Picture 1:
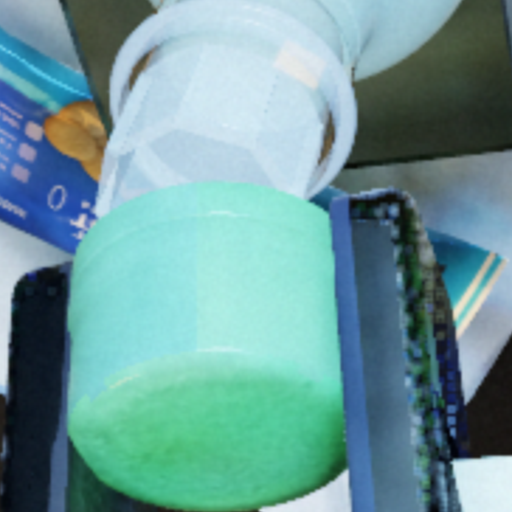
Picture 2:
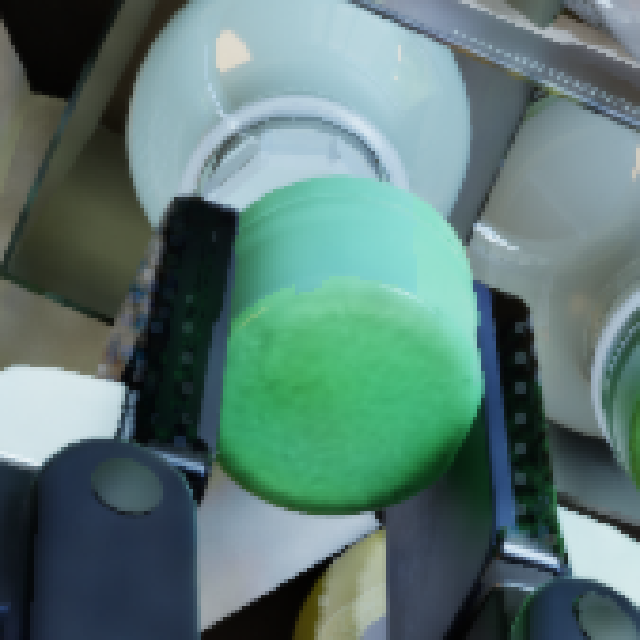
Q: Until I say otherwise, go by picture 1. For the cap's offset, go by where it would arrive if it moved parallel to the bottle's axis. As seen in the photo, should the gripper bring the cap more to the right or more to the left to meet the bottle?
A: It should bring it more to the left.
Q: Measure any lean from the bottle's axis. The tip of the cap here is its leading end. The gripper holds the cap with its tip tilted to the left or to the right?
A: The tip is tilted to the left.
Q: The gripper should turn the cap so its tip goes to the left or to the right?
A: So the tip goes to the right.
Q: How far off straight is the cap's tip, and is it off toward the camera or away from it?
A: 10°, toward the camera
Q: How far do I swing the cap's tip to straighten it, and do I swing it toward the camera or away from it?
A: 10°, away from the camera
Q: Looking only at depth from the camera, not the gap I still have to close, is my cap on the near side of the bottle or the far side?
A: It's on the near side.
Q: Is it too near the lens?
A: Yes
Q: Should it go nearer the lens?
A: No
